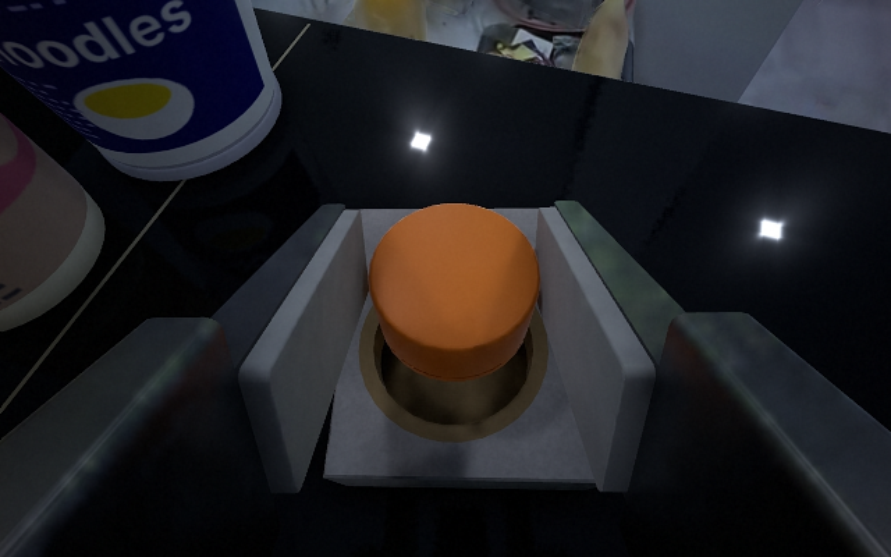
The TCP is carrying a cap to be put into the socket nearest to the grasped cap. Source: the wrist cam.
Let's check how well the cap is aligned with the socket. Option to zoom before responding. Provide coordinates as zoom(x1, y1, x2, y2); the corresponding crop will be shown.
zoom(350, 180, 660, 490)
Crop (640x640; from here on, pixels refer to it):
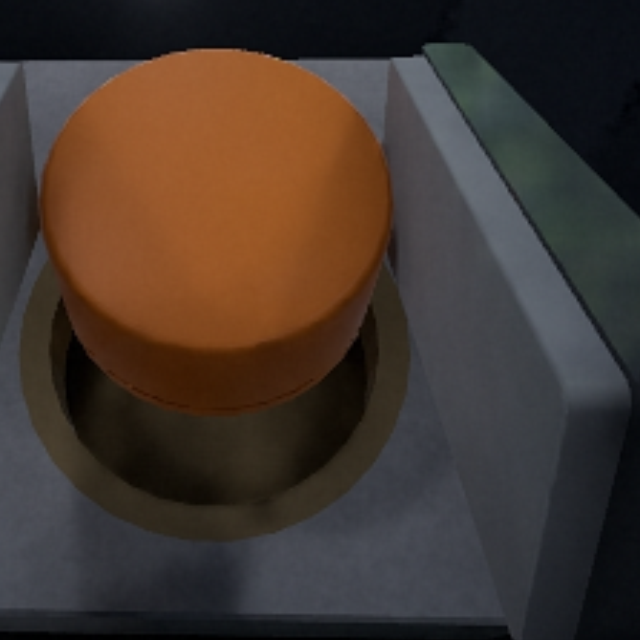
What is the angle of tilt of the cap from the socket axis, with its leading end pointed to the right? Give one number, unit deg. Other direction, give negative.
-1
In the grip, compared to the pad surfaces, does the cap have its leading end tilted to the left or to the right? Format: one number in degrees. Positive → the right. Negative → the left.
0
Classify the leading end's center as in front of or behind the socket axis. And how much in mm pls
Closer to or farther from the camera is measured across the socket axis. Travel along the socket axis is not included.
3.8 mm behind
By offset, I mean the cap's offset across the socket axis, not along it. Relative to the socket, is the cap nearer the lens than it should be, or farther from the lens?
Farther
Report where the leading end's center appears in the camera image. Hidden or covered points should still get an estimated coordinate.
(216, 267)
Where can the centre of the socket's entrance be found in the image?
(213, 337)
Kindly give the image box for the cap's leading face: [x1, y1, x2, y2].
[63, 138, 369, 417]
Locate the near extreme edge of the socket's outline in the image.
(221, 506)
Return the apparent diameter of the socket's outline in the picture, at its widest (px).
329
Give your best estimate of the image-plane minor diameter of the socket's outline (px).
311
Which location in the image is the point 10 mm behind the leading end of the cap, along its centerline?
(215, 223)
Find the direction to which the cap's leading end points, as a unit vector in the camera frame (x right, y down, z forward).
[0.02, 0.48, 0.87]
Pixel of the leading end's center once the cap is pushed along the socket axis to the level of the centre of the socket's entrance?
(217, 305)
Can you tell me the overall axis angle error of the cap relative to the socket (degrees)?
1
